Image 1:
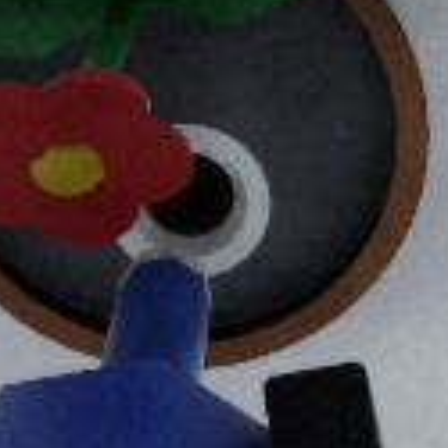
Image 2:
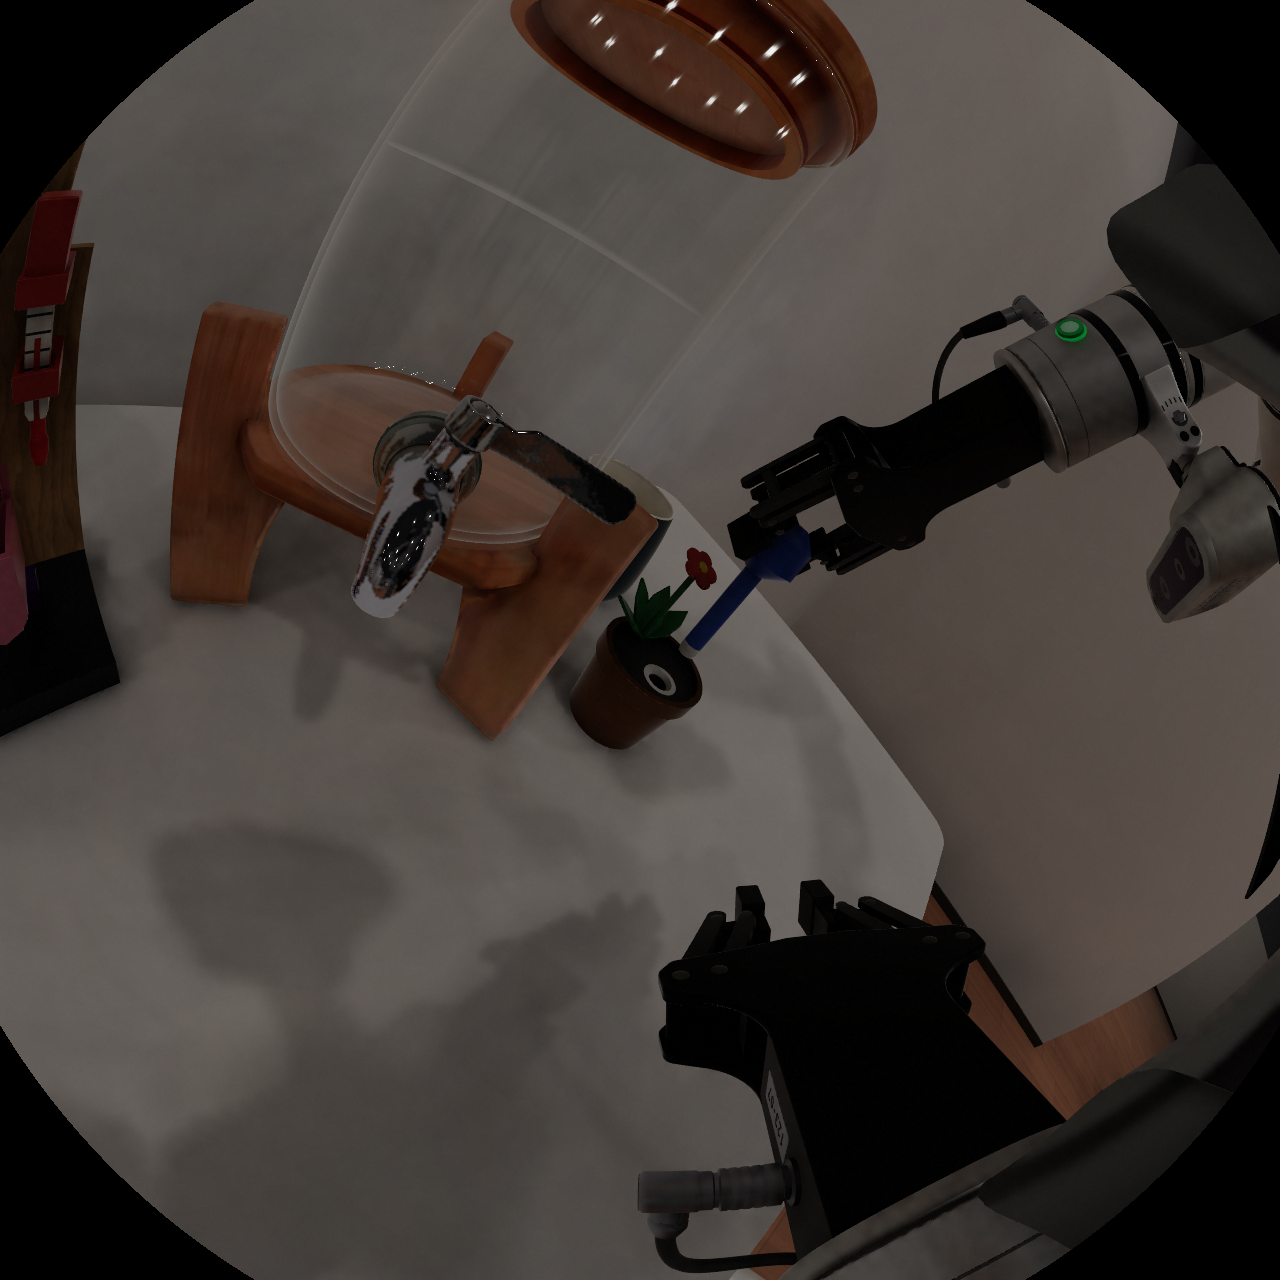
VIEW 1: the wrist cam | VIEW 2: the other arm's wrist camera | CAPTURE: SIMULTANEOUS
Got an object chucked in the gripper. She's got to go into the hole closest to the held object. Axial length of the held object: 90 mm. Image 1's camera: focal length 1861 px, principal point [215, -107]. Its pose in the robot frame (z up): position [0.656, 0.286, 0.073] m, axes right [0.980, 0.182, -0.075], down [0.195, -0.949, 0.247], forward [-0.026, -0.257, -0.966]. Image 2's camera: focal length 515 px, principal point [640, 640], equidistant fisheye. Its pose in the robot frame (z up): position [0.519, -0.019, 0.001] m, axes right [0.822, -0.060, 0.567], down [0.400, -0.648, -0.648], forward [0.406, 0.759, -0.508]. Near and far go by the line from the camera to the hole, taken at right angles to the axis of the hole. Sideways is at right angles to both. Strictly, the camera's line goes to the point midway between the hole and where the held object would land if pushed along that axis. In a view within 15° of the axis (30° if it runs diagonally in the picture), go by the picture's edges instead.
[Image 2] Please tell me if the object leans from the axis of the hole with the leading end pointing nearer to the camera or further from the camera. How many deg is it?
nearer, 6.1 degrees
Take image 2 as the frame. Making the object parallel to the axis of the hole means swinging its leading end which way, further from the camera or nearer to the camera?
further
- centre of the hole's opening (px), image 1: [186, 201]
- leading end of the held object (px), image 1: [167, 279]
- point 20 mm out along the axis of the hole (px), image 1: [171, 268]
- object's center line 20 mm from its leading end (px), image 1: [156, 342]
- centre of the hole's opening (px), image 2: [660, 679]
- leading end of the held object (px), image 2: [685, 653]
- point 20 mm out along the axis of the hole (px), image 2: [681, 656]
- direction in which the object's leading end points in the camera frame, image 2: [-0.57, 0.71, 0.41]
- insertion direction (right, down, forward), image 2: [-0.57, 0.65, 0.51]
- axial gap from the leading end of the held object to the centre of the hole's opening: 23.0 mm
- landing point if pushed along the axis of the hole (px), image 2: [659, 679]
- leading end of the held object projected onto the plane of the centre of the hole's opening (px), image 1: [185, 201]
